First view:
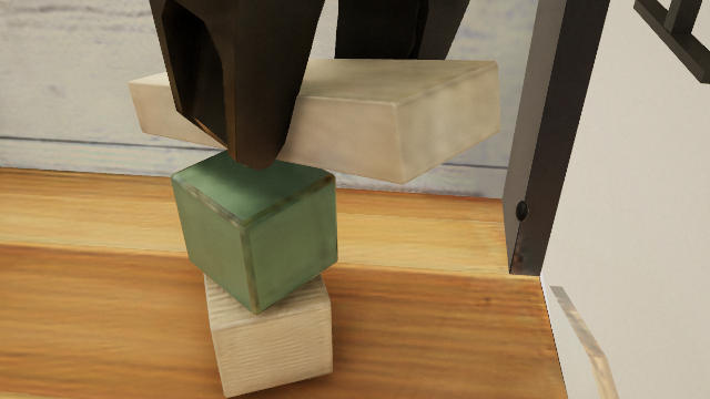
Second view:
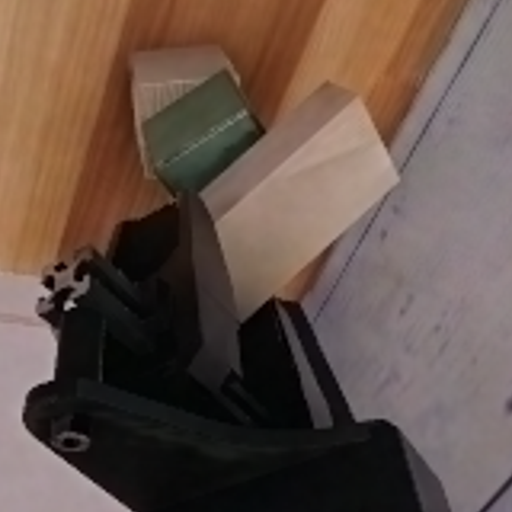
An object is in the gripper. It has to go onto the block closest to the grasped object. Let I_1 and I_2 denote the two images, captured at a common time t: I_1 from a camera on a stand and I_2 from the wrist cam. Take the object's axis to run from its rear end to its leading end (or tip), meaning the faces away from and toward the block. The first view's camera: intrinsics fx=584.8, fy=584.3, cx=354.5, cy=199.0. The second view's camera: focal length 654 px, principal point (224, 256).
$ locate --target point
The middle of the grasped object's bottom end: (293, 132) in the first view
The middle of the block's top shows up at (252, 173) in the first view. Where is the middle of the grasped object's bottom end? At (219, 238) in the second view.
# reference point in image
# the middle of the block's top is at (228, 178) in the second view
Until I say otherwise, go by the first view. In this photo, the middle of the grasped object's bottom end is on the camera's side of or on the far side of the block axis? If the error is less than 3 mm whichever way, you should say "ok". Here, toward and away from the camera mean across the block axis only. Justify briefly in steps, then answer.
The first view: leading end at (293, 132), block at (252, 173)
The second view: leading end at (219, 238), block at (228, 178)
Let g be the gap along the axis, d the offset away from the first view's camera, and s the offset to the right in the first view
s ≈ 10.3 mm
In the first view it looks 8.2 mm out along the axis: 0.84 g + 0.54 d - 0.02 s = 8.2
In the second view it looks -8.2 mm across the axis (right is positive): 0.89 d - 0.45 s = -8.2
Solving: g = 12.6 mm, d = -4.0 mm
Answer: Camera's side

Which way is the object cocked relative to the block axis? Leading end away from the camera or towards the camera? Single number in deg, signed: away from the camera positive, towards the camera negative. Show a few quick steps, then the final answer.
Leading end at (293, 132)
10 mm back along its center line: (285, 89)
If it were straight, that would be at (290, 92)
The difference has a component of 5.0 px away from the camera
At about 1.99 px/mm, that's 5.0 / 1.99 = 2.5 mm
Its rear end leans asin(2.5 / 10) = 14° that way, so its leading end points towards the camera
Answer: -14

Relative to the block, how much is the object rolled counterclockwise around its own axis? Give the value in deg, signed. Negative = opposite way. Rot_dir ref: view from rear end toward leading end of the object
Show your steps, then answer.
Across its leading end, its midline runs from (240, 153) to (338, 115)
Matched to the block, that would run from (239, 153) to (339, 115)
So it's rolled about 1° counterclockwise
Answer: 1

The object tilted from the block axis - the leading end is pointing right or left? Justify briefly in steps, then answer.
Leading end at (293, 132)
10 mm back along its center line: (285, 89)
If it were straight, that would be at (290, 92)
The difference has a component of 4.6 px left
At about 4.58 px/mm, that's 4.6 / 4.58 = 1.0 mm
Its rear end leans asin(1.0 / 10) = 6° that way, so its leading end points right
Answer: Right

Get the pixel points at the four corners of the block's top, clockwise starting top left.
(165, 173), (261, 131), (339, 173), (242, 227)

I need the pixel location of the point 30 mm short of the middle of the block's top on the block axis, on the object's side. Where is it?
(238, 56)

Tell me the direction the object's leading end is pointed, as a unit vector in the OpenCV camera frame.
[0.14, 0.92, 0.38]

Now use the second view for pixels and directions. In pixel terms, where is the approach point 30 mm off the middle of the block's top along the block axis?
(256, 242)

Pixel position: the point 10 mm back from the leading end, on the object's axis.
(237, 256)

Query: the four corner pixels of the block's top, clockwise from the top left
(149, 170), (250, 103), (301, 186), (208, 244)

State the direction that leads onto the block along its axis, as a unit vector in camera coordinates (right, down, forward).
[-0.21, -0.58, 0.79]

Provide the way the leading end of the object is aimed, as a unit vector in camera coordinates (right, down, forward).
[-0.45, -0.46, 0.76]

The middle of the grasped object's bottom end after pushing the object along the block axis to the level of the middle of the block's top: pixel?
(209, 212)

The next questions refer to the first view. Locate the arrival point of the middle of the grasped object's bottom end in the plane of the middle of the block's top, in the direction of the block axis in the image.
(296, 178)
